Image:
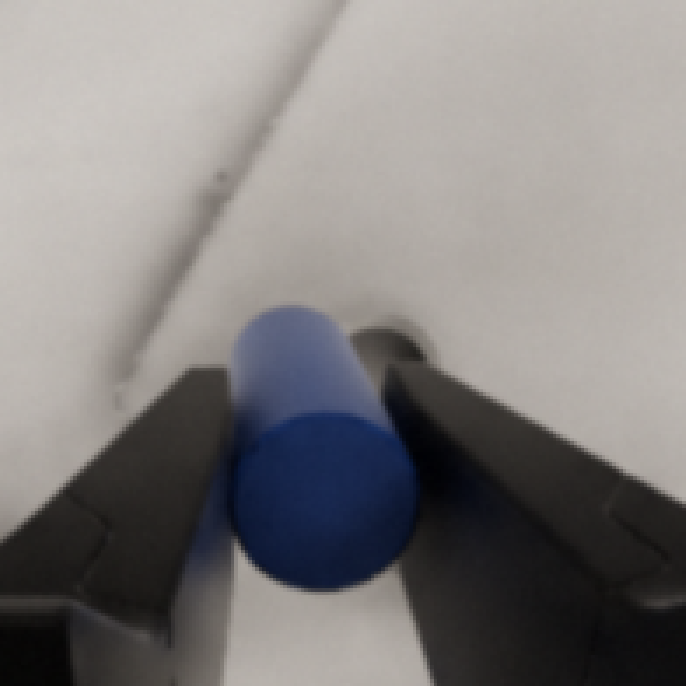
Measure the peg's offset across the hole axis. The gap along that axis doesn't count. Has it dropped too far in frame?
Yes
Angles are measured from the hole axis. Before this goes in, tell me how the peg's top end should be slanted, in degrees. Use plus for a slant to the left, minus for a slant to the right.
+5.0°
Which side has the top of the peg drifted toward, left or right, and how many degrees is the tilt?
Right, 5.0°
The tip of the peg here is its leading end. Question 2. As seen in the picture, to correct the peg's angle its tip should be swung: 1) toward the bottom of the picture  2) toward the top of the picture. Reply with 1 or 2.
1
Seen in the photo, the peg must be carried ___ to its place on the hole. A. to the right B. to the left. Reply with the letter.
A
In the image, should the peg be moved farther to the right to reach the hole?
Yes
